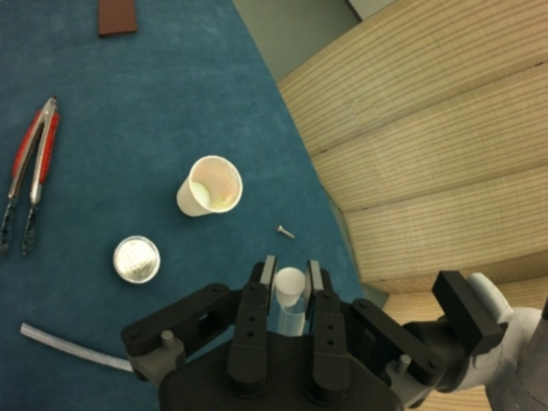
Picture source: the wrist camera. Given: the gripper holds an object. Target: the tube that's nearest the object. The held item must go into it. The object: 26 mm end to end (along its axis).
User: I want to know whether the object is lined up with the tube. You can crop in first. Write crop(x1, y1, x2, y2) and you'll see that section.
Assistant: crop(230, 240, 330, 340)
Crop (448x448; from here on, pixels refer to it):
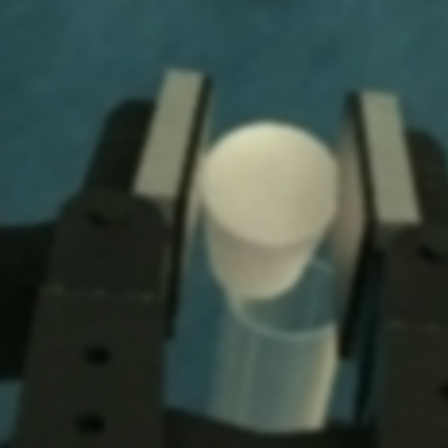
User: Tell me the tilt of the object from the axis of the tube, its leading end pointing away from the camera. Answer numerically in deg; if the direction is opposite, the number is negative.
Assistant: 22
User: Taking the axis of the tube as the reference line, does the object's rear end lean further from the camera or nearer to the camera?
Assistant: nearer
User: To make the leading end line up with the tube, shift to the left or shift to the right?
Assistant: right
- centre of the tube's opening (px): x=289, y=292
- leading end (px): x=255, y=259
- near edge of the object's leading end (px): x=247, y=300
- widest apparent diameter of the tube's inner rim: 112 px
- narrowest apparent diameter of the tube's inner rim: 74 px
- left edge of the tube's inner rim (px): x=233, y=283
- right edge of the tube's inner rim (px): x=345, y=300
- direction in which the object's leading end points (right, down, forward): [-0.05, 0.72, 0.69]
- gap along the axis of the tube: 6.1 mm
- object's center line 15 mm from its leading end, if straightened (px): x=266, y=189
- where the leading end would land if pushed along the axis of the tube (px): x=251, y=285
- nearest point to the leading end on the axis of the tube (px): x=294, y=265
